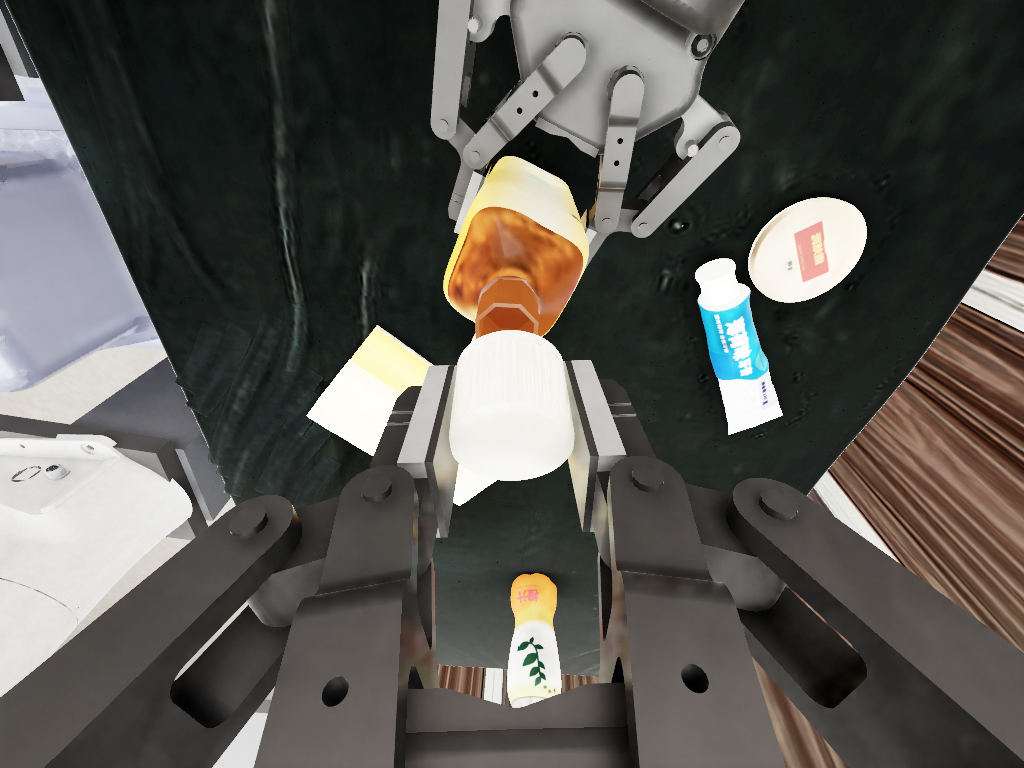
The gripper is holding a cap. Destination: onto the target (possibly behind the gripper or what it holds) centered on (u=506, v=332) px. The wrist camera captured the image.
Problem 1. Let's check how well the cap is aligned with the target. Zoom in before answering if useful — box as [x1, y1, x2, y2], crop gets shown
[330, 200, 620, 490]
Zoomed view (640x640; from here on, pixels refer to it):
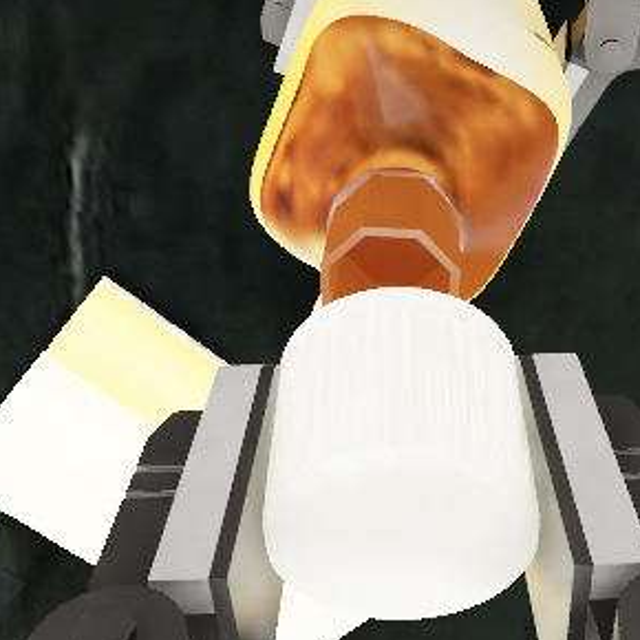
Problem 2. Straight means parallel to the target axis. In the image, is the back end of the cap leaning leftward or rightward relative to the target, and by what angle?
Rightward, 4°
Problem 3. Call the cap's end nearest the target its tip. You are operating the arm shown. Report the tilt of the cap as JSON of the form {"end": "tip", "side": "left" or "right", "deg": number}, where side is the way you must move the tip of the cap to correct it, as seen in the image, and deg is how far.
{"end": "tip", "side": "right", "deg": 4}
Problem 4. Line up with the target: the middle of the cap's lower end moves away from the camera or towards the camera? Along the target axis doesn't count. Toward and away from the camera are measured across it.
Away
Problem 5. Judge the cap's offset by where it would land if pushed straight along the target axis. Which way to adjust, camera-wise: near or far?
Far.
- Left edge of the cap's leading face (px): (279, 375)
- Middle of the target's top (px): (389, 292)
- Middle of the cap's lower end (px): (398, 381)
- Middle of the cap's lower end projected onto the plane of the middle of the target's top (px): (408, 261)
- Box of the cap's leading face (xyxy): [279, 286, 516, 460]
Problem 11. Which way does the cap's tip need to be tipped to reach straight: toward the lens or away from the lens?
Away from the lens, by 9°.
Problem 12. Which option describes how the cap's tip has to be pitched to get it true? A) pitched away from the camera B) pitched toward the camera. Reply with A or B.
A
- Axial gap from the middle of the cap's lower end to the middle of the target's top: 33.7 mm
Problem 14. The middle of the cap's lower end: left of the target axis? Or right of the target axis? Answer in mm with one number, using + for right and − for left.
2.4
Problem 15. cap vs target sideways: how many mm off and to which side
2.4 mm, right
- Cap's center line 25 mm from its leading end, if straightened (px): (386, 518)
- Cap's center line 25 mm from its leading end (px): (401, 546)
